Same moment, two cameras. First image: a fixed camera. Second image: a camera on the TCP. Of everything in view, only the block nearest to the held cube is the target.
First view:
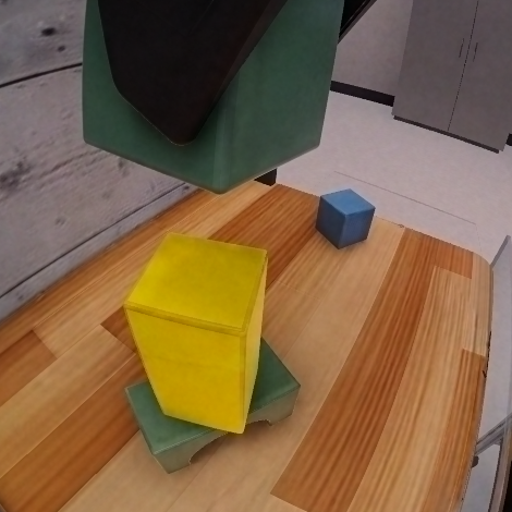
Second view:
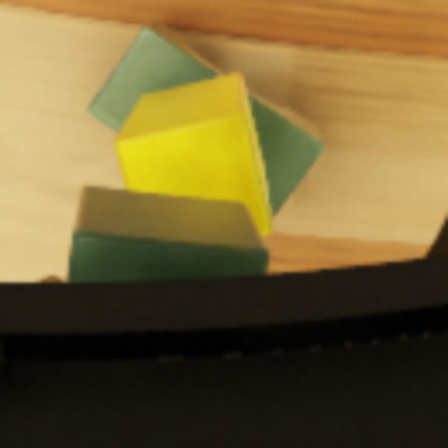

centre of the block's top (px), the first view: (199, 274)
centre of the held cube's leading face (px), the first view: (205, 145)
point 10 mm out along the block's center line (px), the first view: (197, 241)
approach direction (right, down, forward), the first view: [-0.11, 0.84, 0.53]
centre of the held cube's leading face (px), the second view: (154, 268)
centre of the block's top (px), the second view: (193, 188)
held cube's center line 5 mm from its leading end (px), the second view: (155, 278)
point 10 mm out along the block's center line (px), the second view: (190, 201)
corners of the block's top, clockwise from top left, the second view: (111, 139), (244, 110), (273, 235), (142, 262)
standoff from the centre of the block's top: 35.7 mm
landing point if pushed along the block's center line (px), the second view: (168, 213)
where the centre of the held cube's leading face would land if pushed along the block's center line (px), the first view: (209, 297)

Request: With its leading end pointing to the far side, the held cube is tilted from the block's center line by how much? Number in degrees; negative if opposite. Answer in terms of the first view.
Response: -6

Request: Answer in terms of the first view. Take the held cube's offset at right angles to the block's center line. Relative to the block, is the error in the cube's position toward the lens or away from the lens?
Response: Toward the lens

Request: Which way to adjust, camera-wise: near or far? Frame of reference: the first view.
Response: Far.

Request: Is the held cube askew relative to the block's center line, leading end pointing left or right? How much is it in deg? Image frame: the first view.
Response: left, 4°

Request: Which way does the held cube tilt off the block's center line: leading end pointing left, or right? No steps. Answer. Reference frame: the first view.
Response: left

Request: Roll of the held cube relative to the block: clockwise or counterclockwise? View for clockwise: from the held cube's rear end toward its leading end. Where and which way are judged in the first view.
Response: clockwise

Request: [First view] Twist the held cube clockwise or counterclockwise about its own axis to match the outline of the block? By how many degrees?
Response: counterclockwise, 21°
